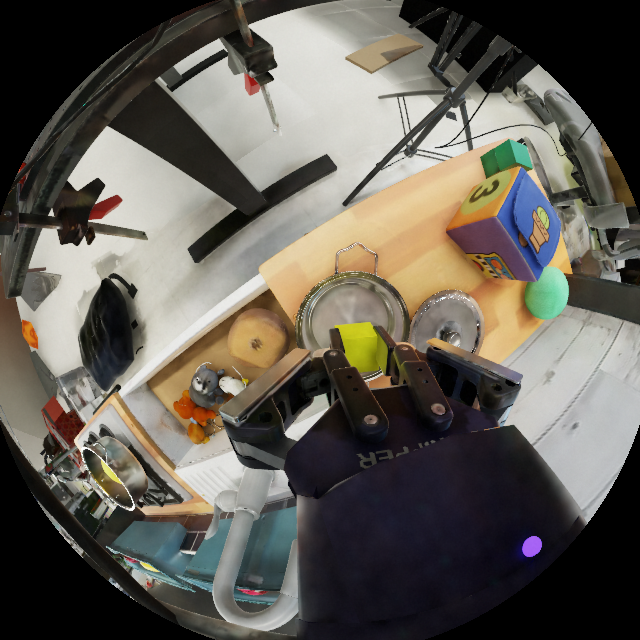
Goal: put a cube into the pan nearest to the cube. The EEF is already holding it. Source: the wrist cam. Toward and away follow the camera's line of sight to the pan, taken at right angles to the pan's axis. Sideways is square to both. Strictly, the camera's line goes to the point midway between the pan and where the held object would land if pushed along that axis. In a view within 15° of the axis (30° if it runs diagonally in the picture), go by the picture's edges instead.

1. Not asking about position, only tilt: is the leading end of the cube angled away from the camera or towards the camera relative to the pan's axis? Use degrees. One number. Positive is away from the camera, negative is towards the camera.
-10
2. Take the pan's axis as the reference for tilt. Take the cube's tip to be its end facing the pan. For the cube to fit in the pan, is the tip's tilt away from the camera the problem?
No
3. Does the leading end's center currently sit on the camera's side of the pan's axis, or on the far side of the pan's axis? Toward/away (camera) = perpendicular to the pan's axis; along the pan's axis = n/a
far side
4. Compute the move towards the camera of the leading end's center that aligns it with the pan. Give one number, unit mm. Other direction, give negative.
3.5
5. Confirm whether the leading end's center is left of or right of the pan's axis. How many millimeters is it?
left, 4.2 mm
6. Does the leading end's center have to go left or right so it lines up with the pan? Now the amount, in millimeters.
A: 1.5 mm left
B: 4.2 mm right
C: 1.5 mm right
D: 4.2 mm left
B
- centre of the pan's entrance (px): (354, 330)
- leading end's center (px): (353, 339)
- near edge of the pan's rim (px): (328, 279)
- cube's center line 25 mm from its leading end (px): (358, 355)
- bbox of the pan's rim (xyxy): [297, 273, 408, 382]
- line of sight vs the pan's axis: 16°
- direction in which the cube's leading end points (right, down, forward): [-0.04, -0.36, 0.93]
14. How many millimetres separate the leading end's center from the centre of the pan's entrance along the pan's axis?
Hard to tell from this far: probably 0 to 13 mm. A closer look would help.
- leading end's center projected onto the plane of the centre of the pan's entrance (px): (351, 336)
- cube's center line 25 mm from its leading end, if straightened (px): (357, 349)
